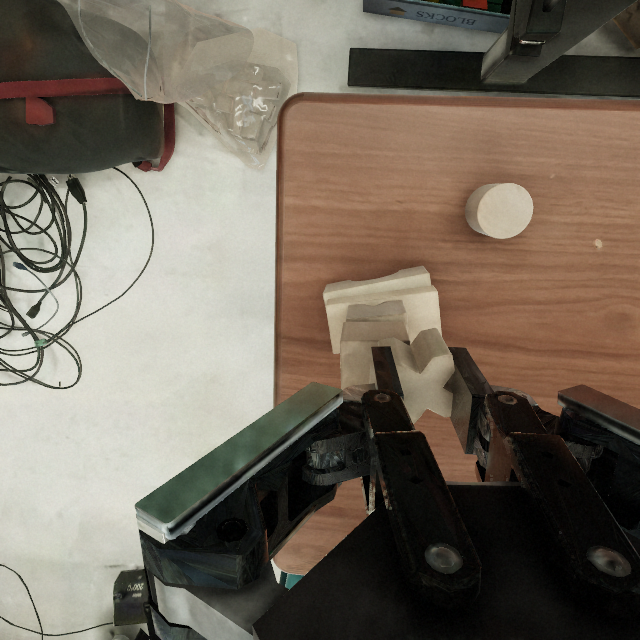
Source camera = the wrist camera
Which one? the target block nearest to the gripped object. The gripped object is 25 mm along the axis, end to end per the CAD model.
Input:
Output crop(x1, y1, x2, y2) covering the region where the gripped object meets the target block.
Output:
crop(300, 200, 520, 420)
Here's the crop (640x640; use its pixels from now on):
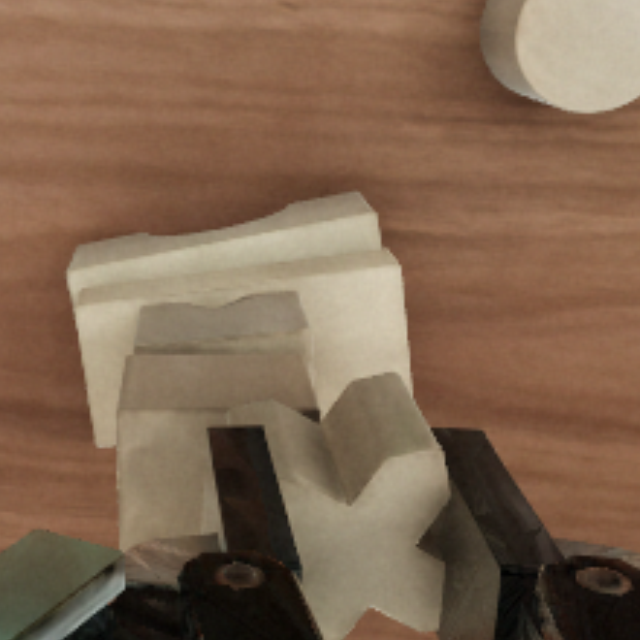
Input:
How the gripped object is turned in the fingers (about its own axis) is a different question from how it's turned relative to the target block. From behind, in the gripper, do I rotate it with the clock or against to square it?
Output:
with
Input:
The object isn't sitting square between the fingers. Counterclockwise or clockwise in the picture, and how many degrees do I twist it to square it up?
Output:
Clockwise, 14.6°
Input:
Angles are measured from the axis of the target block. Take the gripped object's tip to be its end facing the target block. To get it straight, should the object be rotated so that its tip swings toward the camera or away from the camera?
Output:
Away from the camera
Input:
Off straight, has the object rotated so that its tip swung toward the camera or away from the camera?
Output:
Toward the camera
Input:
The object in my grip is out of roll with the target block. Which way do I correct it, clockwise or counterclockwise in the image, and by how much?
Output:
Clockwise, by 12.7°.
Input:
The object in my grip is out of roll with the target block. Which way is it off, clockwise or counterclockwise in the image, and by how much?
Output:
Counterclockwise, by 12.7°.
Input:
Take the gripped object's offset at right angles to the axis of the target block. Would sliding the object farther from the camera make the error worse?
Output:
No
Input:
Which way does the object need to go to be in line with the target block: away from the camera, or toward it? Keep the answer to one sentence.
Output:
It needs to go away from the camera.
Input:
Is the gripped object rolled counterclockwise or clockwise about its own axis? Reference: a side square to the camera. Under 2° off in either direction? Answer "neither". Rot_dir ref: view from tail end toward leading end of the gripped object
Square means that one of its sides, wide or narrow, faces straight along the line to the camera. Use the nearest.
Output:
Clockwise
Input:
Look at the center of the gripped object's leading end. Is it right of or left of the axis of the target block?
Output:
Right
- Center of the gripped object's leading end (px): (328, 467)
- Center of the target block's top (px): (218, 504)
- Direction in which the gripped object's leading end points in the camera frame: [0.05, -0.34, 0.94]
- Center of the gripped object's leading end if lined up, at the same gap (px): (219, 523)
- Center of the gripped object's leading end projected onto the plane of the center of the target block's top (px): (323, 450)
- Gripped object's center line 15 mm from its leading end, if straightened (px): (340, 510)
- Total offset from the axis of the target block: 16.9 mm
